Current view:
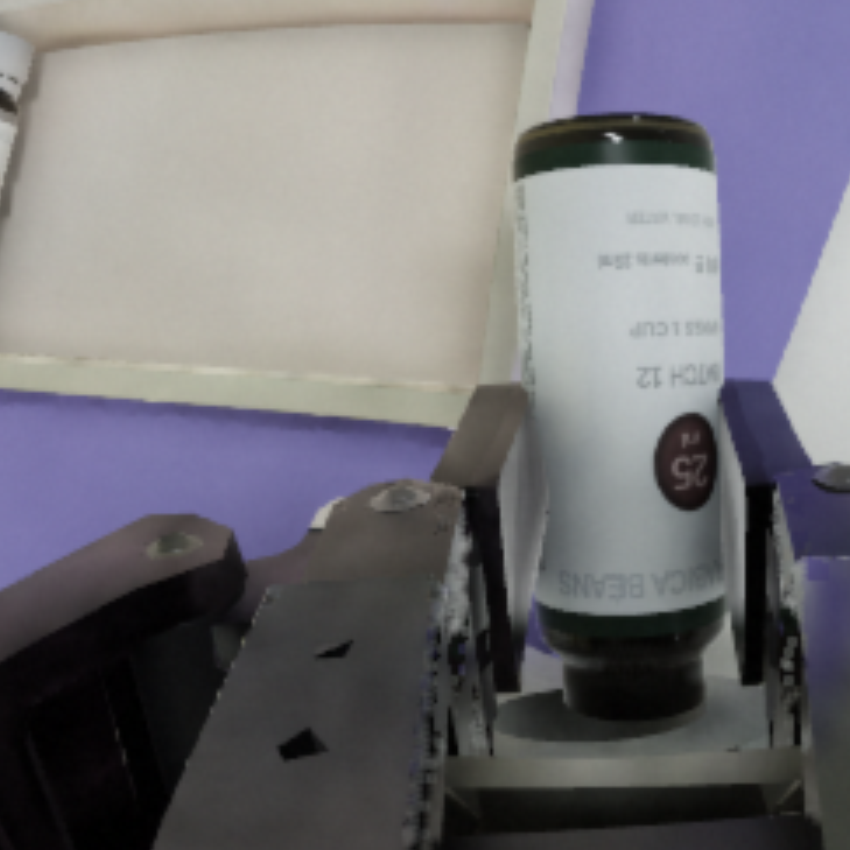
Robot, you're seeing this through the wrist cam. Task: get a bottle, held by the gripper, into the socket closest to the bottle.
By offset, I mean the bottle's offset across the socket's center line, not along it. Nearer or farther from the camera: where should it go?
nearer
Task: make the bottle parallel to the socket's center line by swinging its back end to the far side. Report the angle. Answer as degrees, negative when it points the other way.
6.9
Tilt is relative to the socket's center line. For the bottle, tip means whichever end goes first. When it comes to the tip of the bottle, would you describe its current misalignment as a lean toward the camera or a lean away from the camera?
Away
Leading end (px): (635, 694)
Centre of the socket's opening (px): (594, 711)
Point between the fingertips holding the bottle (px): (627, 458)
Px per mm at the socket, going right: 8.0
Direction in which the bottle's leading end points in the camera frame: [0.04, 0.97, 0.25]
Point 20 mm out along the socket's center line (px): (587, 552)
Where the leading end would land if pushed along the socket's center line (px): (635, 703)
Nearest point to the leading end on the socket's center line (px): (594, 702)
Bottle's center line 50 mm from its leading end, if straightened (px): (618, 300)
